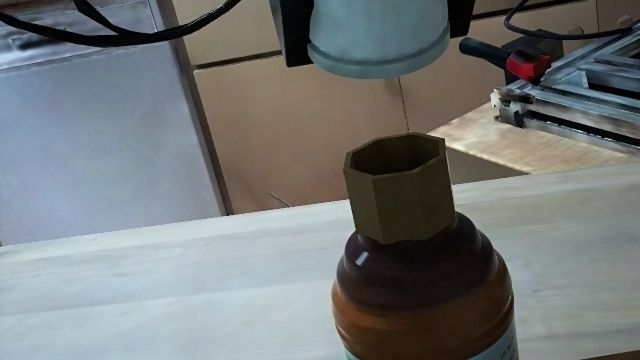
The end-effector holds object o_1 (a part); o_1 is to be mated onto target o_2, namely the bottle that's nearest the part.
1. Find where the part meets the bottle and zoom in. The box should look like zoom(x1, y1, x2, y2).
zoom(240, 0, 560, 320)
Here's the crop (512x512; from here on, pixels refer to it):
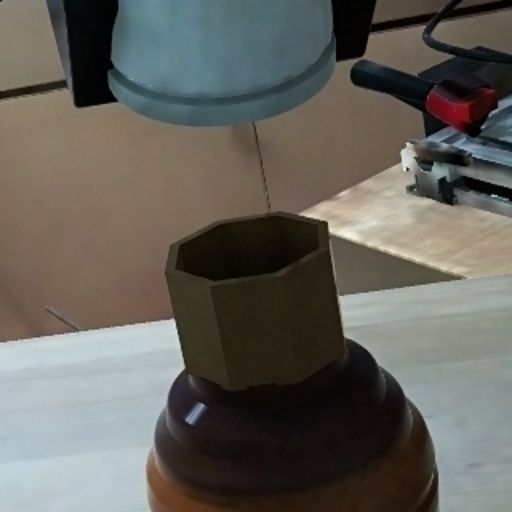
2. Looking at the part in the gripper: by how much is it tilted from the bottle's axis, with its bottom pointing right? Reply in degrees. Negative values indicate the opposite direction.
-6
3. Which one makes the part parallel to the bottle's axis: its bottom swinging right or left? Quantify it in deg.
right, 6°
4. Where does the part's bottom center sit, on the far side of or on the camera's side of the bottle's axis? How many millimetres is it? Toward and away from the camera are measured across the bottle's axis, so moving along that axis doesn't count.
camera's side, 1.7 mm
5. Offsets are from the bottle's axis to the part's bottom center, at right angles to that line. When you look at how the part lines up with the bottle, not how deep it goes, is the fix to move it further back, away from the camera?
Yes
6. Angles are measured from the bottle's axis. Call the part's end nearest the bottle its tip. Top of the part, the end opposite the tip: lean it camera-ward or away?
Away
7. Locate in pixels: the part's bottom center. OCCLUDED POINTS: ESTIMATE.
(220,67)
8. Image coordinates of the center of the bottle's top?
(247,247)
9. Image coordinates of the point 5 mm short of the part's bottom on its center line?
(218,33)
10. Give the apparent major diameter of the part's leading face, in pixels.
229 px
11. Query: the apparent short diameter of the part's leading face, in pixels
113 px
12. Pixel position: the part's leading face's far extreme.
(213,14)
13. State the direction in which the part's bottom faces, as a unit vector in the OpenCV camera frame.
[0.10, 0.78, 0.62]
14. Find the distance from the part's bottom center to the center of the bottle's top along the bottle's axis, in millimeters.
26.6 mm
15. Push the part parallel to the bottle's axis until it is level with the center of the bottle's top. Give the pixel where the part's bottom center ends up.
(253,250)
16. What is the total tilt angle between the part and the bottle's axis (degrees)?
15°
